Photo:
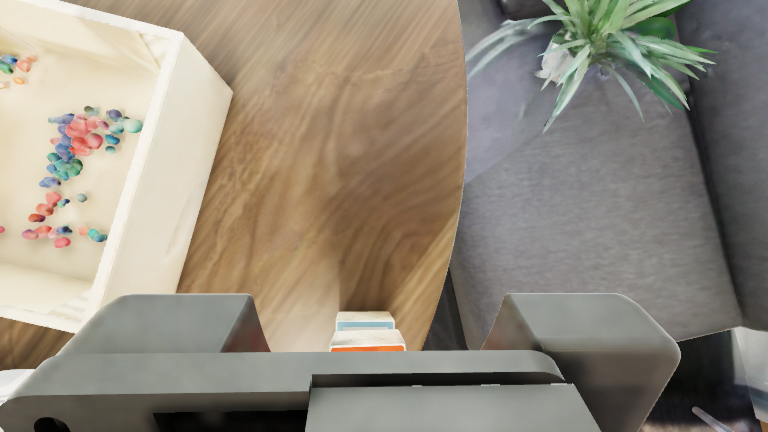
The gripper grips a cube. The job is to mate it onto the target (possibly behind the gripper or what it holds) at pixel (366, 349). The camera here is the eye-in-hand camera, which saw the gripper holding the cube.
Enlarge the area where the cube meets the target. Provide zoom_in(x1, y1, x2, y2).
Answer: zoom_in(310, 310, 430, 430)
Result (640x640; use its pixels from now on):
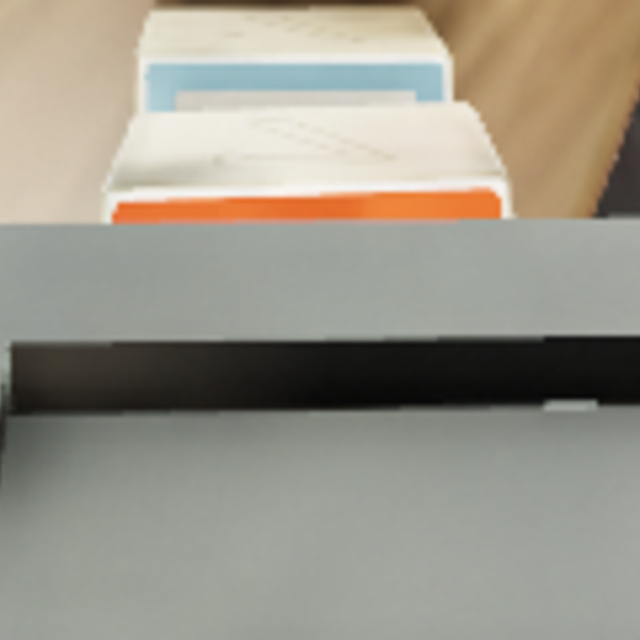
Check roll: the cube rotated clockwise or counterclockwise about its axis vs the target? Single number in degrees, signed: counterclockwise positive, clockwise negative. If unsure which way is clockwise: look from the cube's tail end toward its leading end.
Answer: 1.1
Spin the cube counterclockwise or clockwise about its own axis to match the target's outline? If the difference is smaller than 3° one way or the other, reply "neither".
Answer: neither
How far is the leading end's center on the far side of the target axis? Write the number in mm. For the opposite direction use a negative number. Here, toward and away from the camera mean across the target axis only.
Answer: 2.0
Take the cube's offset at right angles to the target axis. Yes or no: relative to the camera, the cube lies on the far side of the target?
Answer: Yes
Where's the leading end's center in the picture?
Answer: (307, 283)
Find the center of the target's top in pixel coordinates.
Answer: (299, 211)
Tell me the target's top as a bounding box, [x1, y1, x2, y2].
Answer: [144, 56, 455, 369]
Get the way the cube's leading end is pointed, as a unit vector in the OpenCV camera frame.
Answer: [-0.05, 0.08, 1.00]
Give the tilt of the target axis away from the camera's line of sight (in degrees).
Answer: 16.0°
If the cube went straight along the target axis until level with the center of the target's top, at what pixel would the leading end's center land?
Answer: (305, 233)
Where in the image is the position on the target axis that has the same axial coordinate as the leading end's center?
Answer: (300, 260)
